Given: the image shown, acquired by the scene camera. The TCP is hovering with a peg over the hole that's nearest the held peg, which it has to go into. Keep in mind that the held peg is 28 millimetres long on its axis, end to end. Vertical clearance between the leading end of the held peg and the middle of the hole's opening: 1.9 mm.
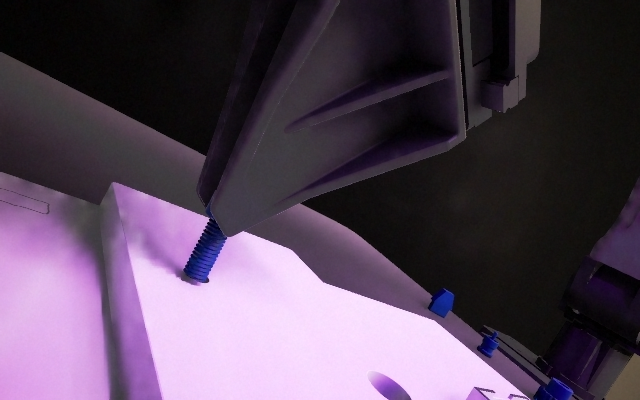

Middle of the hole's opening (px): (196,275)
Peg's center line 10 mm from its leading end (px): (208,247)
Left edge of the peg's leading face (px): (182,270)
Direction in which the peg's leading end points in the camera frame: [-0.46, 0.89, 0.04]
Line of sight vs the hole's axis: 69°
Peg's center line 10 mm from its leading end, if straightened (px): (209,248)
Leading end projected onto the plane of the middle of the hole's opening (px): (191,280)
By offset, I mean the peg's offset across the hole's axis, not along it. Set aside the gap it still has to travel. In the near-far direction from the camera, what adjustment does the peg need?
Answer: Move it farther from the camera.
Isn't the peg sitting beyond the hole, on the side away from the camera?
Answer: No
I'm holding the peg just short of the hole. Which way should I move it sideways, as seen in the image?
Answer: Right.
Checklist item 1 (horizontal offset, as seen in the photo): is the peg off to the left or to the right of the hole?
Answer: Left
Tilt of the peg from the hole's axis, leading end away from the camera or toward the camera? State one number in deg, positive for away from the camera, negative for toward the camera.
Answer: -2
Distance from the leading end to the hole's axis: 6.4 mm
